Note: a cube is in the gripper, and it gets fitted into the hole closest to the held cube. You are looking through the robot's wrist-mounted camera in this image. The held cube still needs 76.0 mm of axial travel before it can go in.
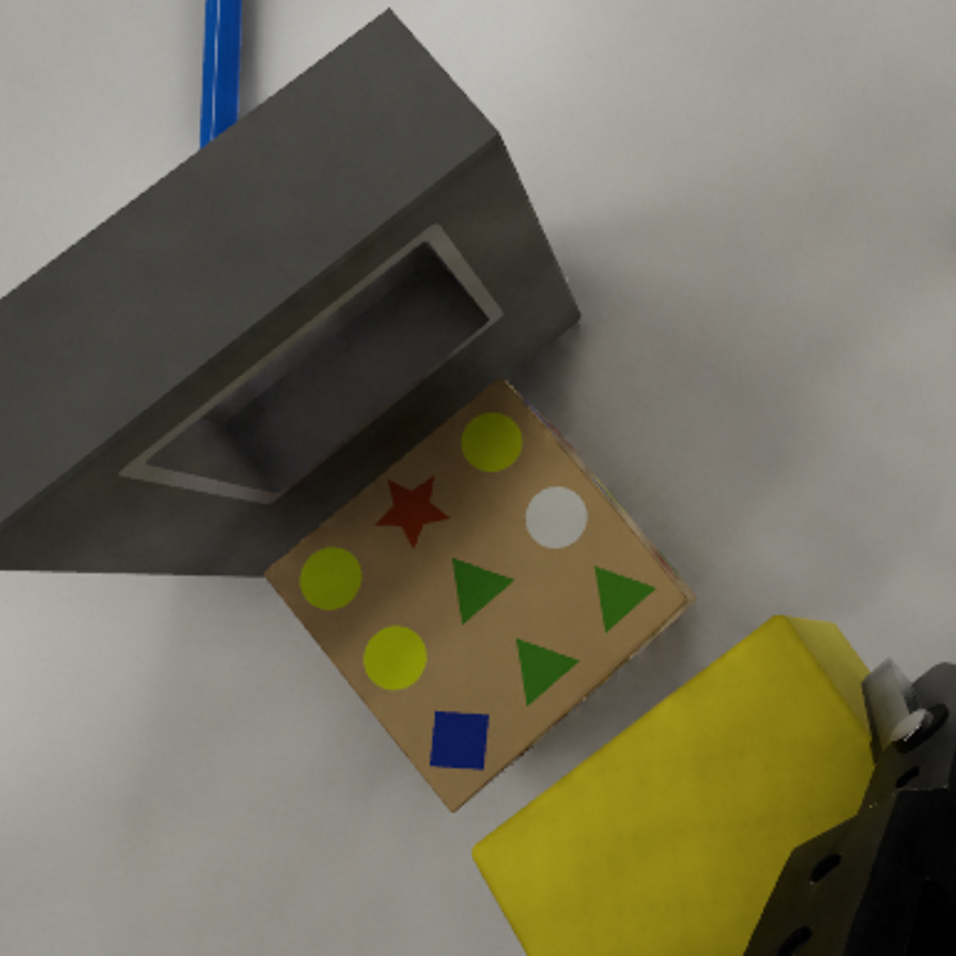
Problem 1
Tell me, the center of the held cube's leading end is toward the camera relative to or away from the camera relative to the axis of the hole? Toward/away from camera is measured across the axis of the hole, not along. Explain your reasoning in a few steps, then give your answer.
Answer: Leading end at [674, 718], hole at [342, 381]
Gap along the axis ≈ 76.0 mm
Pushed straight in, it lands at [349, 328]
Its miss has a component of 38.5 px toward the camera
Scale that way ≈ 2.19 px/mm
Offset = 38.5 / 2.19 = 17.6 mm
=> Toward

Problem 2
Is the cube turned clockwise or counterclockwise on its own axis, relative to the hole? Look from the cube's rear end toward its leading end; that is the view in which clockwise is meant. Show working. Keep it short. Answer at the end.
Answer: Across its leading end, its midline runs from [539, 821] to [809, 614]
Matched to the hole, that would run from [530, 823] to [812, 616]
So it's rolled about 9° counterclockwise
=> Counterclockwise

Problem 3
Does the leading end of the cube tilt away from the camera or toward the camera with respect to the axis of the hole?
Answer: Away

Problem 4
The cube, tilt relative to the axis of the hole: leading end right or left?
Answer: Right

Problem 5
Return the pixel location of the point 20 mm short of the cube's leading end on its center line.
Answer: [754, 841]

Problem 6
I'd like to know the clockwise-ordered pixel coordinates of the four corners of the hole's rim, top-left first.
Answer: [142, 463], [426, 239], [490, 320], [276, 493]

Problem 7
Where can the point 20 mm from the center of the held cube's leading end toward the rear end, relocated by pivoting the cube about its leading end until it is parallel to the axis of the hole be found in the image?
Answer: [765, 828]

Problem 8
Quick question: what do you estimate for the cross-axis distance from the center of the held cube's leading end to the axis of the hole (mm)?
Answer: 18.6 mm
